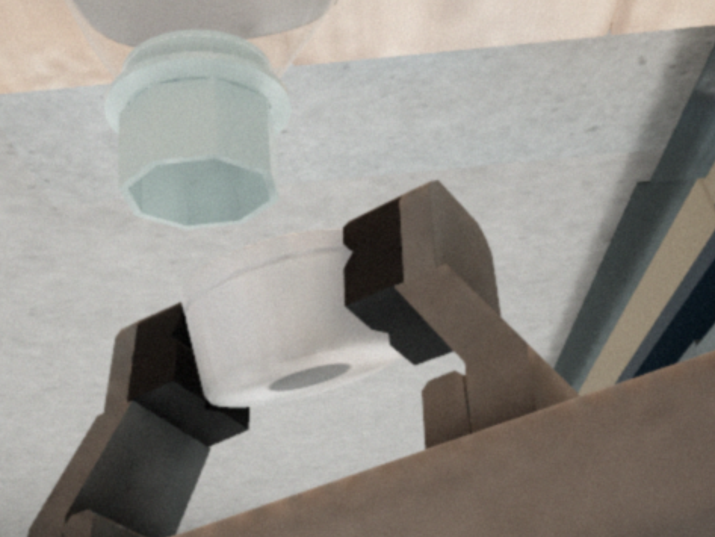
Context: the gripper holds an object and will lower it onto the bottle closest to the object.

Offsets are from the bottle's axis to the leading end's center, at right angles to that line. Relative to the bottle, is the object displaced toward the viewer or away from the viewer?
Toward the viewer
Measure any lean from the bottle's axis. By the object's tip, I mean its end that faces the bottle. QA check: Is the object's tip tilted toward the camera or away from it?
The tip is tilted 5.3° toward the camera.
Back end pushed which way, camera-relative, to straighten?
Toward the camera.
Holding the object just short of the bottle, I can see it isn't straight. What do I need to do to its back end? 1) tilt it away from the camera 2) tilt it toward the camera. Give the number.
2
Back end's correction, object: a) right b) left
b
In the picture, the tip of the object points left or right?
left
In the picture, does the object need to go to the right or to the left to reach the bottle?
It needs to go to the left.
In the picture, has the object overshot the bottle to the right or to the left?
It has overshot to the right.
